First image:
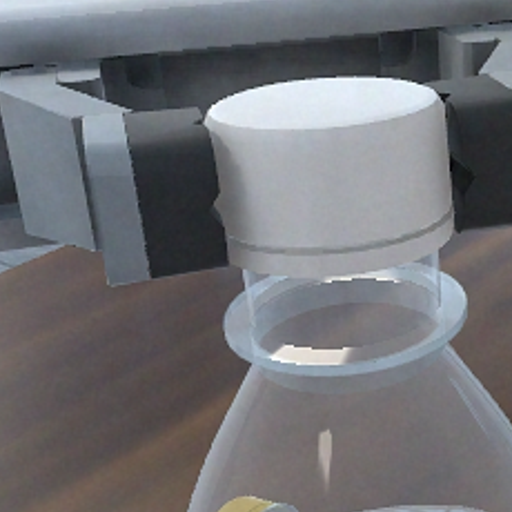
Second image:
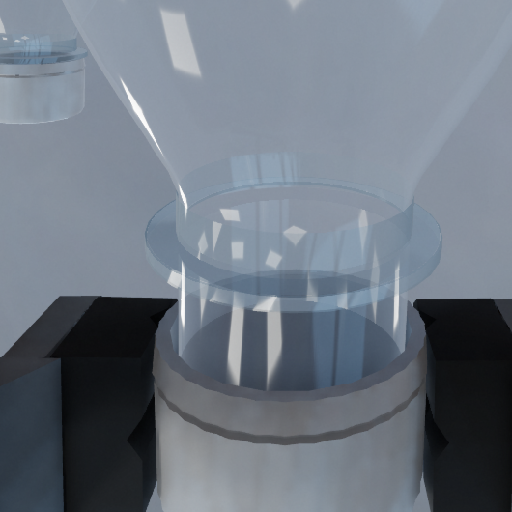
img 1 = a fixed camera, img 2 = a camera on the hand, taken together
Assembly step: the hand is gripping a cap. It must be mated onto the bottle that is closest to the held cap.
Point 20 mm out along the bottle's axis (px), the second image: (291, 401)
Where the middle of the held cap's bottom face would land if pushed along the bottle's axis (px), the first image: (344, 302)
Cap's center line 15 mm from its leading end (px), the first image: (326, 125)
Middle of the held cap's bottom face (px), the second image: (292, 321)
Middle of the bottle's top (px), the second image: (295, 240)
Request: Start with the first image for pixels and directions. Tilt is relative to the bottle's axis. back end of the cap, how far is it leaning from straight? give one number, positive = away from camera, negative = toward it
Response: +4.2°
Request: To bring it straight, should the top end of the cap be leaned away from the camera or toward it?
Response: Lean it 4.2 degrees toward the camera.
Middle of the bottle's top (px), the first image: (345, 302)
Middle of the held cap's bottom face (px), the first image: (337, 236)
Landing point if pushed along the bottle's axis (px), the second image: (294, 240)
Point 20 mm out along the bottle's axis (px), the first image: (331, 164)
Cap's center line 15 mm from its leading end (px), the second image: (291, 446)
